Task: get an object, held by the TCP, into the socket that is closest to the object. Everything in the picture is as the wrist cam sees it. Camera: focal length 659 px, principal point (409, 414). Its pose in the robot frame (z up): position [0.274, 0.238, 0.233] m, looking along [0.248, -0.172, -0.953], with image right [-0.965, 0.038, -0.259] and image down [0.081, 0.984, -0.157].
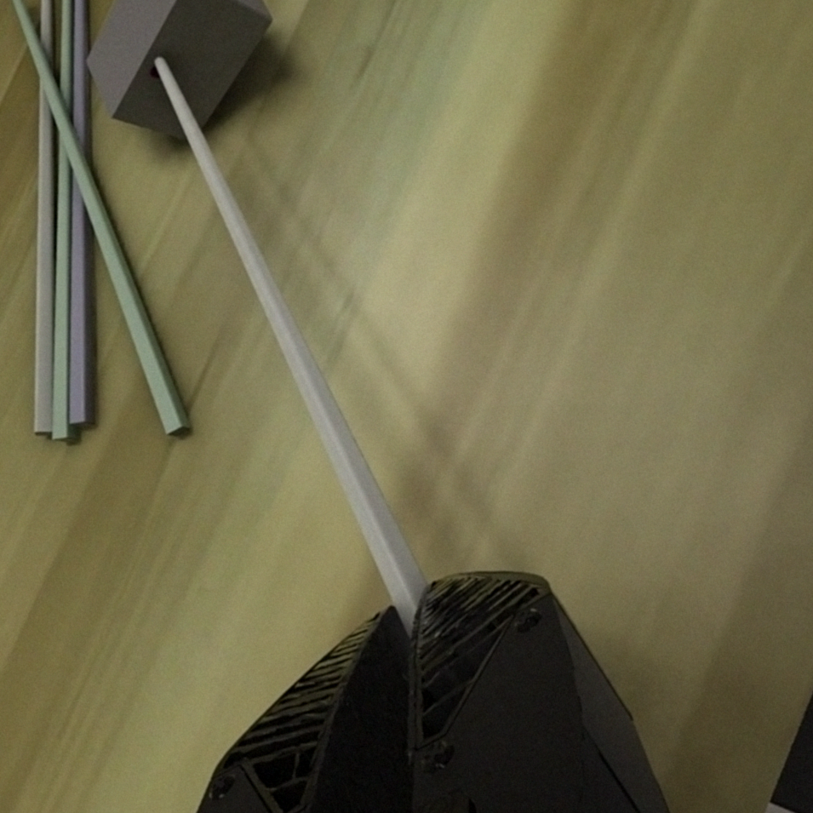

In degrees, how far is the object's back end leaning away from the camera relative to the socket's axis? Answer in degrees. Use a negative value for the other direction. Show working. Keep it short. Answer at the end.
If it were straight, the object would be seen about 42° from end-on
It's seen about 32° from end-on
Its back end leans 42 - 32 = 10° nearer to the camera, so its leading end points further from the camera
Final answer: -10
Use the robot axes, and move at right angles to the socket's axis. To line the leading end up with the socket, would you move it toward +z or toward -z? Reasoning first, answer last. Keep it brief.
Move to the right ≈ -2.5 mm, along [-0.87, -0.40, -0.28]
Move further from the camera ≈ 5.5 mm, along [0.26, 0.12, -0.96]
z: -2.5 × -0.28 + 5.5 × -0.96 = -4.6 mm
Final answer: -z
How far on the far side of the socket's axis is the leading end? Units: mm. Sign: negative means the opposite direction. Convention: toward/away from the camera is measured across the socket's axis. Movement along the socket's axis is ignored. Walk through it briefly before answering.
Leading end at (159, 61), socket at (157, 72)
Gap along the axis ≈ 1.4 mm
Pushed straight in, it lands at (158, 58)
Its miss has a component of 12.7 px nearer to the camera
Scale that way ≈ 2.32 px/mm
Offset = 12.7 / 2.32 = 5.5 mm
Final answer: -5.5
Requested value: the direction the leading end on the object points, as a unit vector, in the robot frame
[0.45, -0.88, -0.16]
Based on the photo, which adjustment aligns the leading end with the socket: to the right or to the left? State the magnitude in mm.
Left, 2.5 mm
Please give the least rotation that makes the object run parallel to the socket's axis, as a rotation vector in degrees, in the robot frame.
[-8, -4, -3]
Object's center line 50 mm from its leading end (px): (199, 145)
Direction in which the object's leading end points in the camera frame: [-0.43, -0.80, 0.42]
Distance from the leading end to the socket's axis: 6.0 mm
